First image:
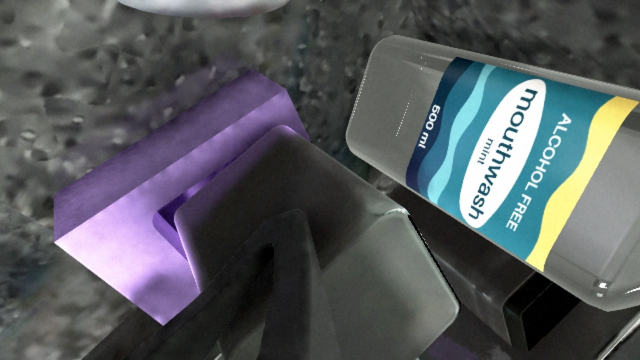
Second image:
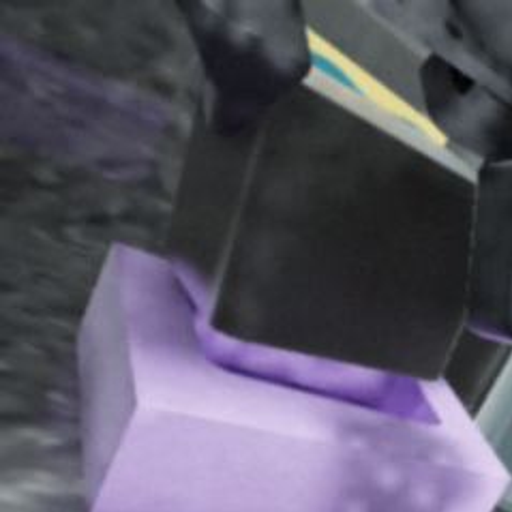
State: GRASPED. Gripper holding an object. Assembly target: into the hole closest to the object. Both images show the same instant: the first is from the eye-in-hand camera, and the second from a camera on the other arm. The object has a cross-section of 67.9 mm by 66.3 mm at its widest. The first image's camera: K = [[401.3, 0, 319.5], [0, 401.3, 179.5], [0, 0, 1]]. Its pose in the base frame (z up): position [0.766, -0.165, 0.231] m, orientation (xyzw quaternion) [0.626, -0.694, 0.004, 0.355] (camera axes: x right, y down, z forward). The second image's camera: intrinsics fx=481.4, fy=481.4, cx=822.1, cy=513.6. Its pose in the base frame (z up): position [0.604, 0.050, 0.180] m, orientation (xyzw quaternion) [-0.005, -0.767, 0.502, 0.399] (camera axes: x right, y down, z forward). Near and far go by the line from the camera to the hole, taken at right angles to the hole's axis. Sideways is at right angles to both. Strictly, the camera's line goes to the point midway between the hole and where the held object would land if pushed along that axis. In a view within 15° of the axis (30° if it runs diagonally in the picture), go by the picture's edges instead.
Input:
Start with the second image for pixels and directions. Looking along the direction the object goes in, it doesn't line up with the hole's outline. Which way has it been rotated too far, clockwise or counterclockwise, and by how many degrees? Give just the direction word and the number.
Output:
counterclockwise 7
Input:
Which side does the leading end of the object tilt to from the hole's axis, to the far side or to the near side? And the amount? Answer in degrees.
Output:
2° to the far side
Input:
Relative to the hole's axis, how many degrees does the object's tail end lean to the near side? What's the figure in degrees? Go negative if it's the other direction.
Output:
2
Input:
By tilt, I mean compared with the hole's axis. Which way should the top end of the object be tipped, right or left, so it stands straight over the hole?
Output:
It should be tipped right.
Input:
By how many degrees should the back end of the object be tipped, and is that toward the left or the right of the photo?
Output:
5°, toward the right.
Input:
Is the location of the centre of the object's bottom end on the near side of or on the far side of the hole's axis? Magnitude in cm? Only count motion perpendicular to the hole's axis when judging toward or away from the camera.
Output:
1.01 cm to the far side
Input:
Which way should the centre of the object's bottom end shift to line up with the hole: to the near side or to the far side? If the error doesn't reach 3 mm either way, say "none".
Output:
Near side
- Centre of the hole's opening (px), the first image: (245,221)
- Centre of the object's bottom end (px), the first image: (269,213)
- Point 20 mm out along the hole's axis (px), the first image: (260,243)
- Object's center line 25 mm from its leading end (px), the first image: (289,239)
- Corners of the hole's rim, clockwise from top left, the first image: (145,218), (270,133), (321,223), (224,297)
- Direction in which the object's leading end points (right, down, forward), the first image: [-0.46, -0.38, 0.80]
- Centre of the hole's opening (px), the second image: (325,360)
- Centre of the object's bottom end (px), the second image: (316,322)
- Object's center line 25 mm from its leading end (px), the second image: (335,267)
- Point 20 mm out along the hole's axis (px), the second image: (346,320)
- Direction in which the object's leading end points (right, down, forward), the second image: [-0.57, 0.78, 0.26]
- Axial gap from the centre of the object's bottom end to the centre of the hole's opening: 1.04 cm
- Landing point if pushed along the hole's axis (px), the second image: (305,343)
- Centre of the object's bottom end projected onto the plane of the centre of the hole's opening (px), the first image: (261,203)
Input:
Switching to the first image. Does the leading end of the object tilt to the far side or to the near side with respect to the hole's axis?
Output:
Far side
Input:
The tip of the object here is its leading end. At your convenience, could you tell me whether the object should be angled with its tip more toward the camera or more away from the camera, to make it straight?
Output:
Toward
